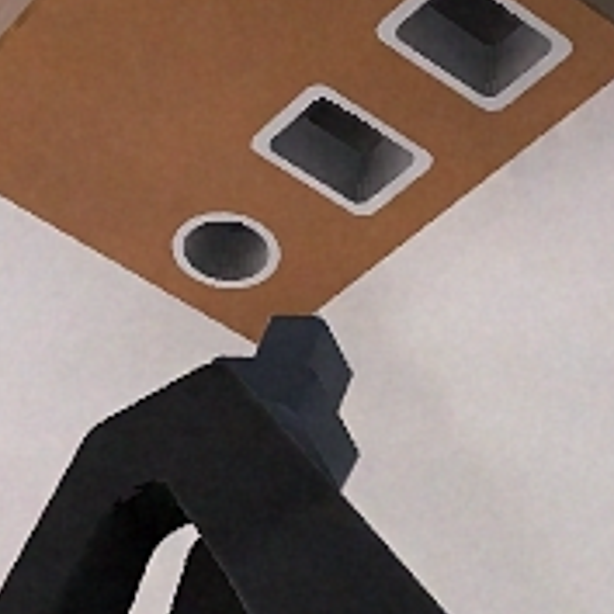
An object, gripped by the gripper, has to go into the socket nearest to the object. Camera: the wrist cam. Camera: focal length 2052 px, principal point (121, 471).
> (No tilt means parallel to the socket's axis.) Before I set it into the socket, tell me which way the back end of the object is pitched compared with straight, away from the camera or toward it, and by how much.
Away from the camera by 6.4°

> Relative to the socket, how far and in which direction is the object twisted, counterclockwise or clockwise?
It's twisted 30.8° clockwise.

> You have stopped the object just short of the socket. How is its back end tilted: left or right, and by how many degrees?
Left, 13.3°

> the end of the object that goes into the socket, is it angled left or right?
right

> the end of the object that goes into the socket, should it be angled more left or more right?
left

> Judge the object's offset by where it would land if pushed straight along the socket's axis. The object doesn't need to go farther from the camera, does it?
No, it doesn't.

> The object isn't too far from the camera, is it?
Yes, it is.

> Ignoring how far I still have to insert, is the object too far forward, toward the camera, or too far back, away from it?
It's too far back.

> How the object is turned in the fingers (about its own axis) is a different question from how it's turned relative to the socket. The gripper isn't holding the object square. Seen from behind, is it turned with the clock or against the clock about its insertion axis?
It's turned with the clock.

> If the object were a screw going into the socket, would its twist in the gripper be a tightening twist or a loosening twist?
It would be a tightening twist of 12.0 degrees.

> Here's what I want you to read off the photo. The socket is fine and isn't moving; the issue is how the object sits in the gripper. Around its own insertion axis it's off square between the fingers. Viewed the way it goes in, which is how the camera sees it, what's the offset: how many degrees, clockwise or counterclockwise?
12.0 degrees clockwise

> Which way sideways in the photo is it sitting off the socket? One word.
left

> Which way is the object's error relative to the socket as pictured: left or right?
Left

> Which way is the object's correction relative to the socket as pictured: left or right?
Right
